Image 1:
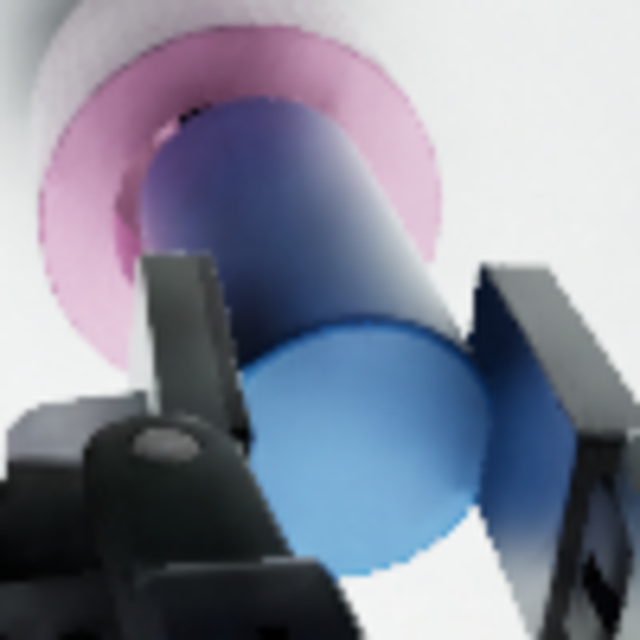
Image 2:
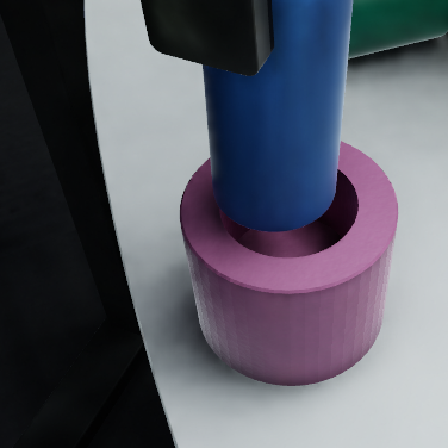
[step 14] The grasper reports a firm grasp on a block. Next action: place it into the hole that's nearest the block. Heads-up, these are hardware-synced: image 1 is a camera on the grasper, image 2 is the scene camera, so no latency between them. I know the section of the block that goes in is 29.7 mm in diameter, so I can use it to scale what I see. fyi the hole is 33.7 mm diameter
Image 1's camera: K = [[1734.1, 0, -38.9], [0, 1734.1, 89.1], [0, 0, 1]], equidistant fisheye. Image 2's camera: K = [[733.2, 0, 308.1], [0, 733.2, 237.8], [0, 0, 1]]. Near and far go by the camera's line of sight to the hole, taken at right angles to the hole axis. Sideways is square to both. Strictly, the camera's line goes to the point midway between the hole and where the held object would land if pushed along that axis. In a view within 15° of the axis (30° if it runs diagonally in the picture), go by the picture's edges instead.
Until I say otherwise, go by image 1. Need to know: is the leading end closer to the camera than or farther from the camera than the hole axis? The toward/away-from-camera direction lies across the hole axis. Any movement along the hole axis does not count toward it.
Closer
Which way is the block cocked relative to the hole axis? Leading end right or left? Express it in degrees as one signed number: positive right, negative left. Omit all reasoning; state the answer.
0
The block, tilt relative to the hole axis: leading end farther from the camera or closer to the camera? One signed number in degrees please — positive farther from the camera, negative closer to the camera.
-1
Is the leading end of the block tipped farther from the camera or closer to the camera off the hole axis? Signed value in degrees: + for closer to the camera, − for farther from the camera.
1
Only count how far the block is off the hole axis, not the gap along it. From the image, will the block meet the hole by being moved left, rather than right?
Yes
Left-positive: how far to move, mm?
2.1 mm
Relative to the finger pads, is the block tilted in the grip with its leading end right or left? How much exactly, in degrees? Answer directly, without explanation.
Left, 3°
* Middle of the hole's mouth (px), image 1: (243, 222)
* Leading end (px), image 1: (254, 203)
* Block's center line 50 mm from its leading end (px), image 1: (327, 399)
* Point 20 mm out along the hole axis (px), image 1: (265, 287)
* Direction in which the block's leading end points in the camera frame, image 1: [0.01, -0.33, 0.94]
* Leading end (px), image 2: (274, 188)
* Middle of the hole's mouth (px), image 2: (289, 203)
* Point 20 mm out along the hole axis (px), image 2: (287, 141)
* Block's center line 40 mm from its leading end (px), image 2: (273, 46)
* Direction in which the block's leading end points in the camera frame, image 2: [-0.03, 0.65, 0.76]
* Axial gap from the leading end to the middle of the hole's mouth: 3.1 mm
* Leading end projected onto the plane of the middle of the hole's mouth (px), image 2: (275, 197)
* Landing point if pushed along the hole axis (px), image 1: (250, 193)
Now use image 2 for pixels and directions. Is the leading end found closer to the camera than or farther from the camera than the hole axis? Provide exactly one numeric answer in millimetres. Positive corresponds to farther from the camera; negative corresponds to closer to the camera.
2.2
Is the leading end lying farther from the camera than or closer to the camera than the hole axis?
Farther
